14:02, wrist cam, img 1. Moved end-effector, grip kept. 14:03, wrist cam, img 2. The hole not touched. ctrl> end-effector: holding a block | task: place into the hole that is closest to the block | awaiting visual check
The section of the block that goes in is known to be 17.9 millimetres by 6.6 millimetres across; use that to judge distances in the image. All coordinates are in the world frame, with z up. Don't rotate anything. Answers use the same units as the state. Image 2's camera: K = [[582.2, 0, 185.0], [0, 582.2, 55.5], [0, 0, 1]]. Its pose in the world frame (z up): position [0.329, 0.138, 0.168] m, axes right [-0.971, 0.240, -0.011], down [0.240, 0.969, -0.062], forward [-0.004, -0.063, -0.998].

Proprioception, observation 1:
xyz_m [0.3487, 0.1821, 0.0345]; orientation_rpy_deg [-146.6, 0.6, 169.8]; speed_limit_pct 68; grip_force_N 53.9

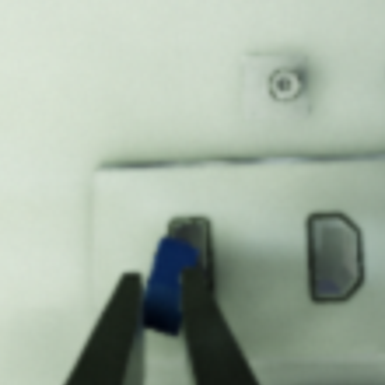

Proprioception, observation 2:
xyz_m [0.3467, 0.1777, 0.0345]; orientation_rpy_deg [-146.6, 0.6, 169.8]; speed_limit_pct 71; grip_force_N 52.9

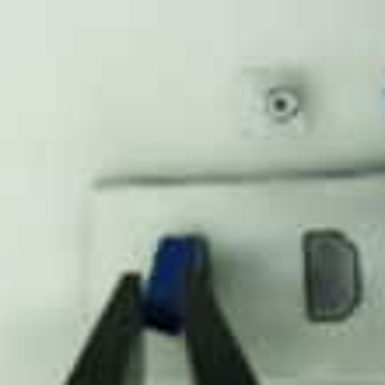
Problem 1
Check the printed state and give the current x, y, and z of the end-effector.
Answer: [0.3467, 0.1777, 0.0345]

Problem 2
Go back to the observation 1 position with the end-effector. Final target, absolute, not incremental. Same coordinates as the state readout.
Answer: [0.3487, 0.1821, 0.0345]
